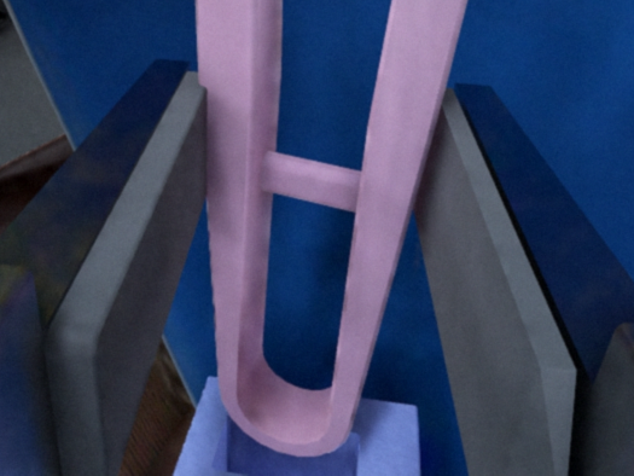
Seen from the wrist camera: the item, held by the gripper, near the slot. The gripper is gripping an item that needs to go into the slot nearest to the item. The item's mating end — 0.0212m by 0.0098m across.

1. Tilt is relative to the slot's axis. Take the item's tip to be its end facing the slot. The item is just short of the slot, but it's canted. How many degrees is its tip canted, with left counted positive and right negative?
+2°

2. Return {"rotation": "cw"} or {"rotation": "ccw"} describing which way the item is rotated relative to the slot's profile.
{"rotation": "cw"}

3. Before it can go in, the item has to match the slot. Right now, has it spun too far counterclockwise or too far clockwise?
clockwise

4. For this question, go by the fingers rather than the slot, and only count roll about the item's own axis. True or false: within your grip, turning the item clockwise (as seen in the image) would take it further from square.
True

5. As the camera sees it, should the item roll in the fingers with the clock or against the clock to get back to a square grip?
against the clock

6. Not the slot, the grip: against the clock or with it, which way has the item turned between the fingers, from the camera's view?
with

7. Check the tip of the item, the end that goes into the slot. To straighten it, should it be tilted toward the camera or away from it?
Toward the camera

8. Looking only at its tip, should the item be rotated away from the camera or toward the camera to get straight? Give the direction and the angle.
Toward the camera, 5°

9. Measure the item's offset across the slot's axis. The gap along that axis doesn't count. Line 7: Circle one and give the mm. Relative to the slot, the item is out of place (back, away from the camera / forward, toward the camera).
Forward, toward the camera, 2 mm

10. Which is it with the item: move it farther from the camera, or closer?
Move it farther from the camera, 2 mm.

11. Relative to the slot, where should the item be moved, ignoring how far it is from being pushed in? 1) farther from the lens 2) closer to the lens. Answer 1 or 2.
1
